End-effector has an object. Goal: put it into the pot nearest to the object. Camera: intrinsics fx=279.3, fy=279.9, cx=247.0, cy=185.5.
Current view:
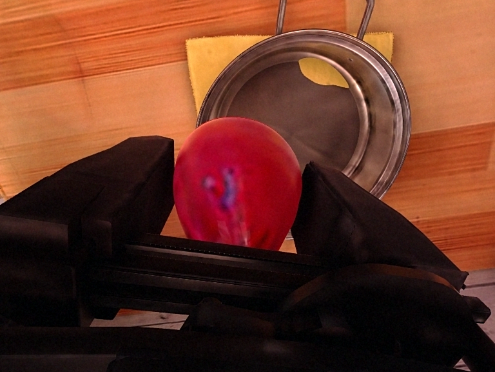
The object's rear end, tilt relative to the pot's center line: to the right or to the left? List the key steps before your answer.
Leading end at [235, 176]
30 mm back along its center line: [237, 217]
If it were straight, that would be at [231, 218]
The difference has a component of 6.2 px to the right
At about 3.78 px/mm, that's 6.2 / 3.78 = 1.6 mm
Its rear end leans asin(1.6 / 30) = 3° that way, so its leading end points to the left
Answer: Right
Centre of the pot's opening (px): [301, 149]
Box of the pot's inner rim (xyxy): [197, 33, 406, 237]
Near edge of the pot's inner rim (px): [274, 36]
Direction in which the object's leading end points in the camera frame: [-0.06, -0.38, 0.92]
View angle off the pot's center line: 19°
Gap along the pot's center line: 33.8 mm
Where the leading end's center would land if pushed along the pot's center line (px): [237, 150]
